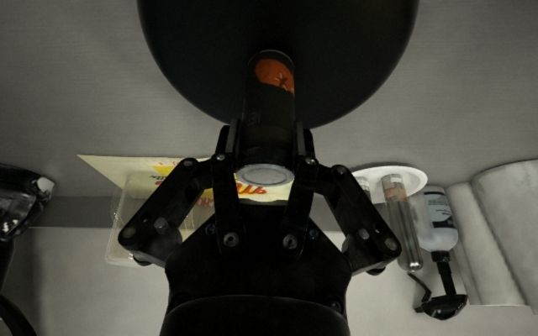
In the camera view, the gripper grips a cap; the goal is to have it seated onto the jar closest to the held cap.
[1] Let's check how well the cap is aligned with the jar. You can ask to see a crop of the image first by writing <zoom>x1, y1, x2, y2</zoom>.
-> <zoom>210, 110, 310, 210</zoom>
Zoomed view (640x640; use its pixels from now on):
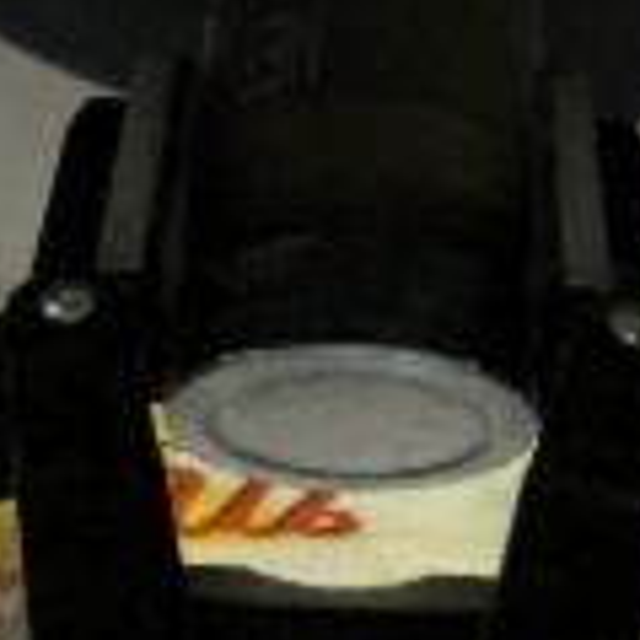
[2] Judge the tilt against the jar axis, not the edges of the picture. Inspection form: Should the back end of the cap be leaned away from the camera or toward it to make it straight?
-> The back end should be leaned 6° toward the camera.
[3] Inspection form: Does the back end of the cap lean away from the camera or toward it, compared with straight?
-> The back end leans 6° away from the camera.
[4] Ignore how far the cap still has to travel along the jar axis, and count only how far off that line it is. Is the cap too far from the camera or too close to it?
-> Too far from the camera, by 2.2 mm.
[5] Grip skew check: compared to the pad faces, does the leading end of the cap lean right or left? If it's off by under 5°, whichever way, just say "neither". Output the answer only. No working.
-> neither
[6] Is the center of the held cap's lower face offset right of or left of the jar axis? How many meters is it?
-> Left, 0.0007 m
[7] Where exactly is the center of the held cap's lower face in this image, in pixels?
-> [353, 321]
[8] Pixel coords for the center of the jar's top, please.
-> [362, 280]
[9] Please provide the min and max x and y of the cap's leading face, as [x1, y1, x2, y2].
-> [170, 235, 536, 391]
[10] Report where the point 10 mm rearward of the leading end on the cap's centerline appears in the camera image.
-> [351, 405]
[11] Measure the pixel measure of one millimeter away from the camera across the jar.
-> 4.8
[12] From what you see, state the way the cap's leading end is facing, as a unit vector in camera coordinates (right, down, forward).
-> [0.02, -0.92, 0.40]
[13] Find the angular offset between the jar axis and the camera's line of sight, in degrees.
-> 58°
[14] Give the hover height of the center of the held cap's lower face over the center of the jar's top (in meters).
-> 0.0040 m
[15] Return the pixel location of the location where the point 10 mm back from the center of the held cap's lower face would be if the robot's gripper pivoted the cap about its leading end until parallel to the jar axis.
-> [350, 401]
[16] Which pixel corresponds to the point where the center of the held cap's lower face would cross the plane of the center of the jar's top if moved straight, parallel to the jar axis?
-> [355, 290]
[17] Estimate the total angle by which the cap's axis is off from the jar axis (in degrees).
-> 6°
